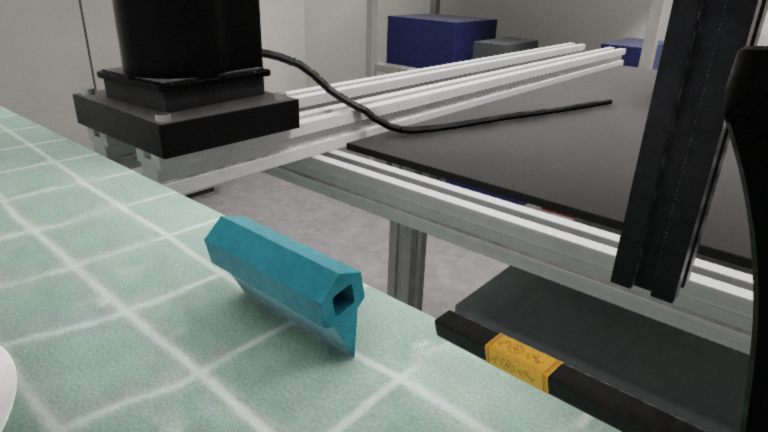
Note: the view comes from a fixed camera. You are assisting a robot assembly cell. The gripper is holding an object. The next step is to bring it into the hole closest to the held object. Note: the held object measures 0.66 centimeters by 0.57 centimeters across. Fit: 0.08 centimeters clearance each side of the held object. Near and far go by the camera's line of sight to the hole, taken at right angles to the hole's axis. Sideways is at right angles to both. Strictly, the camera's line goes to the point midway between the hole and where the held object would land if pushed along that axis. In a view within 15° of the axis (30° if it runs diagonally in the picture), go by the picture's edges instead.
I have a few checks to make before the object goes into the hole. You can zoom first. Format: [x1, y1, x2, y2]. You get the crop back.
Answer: [280, 162, 550, 432]
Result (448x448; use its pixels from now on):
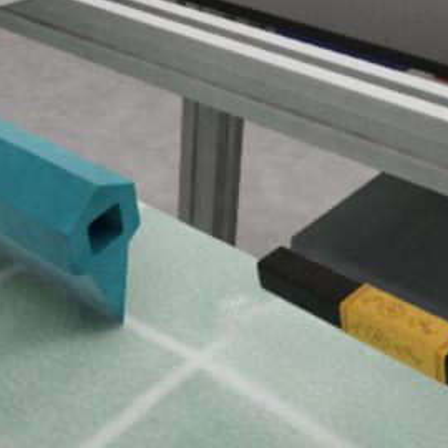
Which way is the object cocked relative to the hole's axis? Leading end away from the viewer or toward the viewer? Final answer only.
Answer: away
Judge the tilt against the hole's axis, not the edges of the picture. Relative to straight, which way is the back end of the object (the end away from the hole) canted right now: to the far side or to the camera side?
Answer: Camera side
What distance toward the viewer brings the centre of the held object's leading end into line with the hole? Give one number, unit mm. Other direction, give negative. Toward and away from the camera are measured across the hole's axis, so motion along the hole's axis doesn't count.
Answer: 5.7
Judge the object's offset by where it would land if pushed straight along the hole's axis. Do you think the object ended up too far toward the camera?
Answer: No
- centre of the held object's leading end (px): (269, 265)
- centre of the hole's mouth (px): (105, 229)
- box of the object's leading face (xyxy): [253, 242, 284, 288]
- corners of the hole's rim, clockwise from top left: (86, 226), (118, 200), (124, 231), (92, 257)
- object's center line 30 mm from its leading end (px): (421, 340)
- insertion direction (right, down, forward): [-0.76, -0.29, 0.59]
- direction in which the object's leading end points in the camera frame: [-0.64, -0.21, 0.74]
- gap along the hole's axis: 29.1 mm
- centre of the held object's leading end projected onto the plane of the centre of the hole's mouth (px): (140, 202)
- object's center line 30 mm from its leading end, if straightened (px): (437, 347)
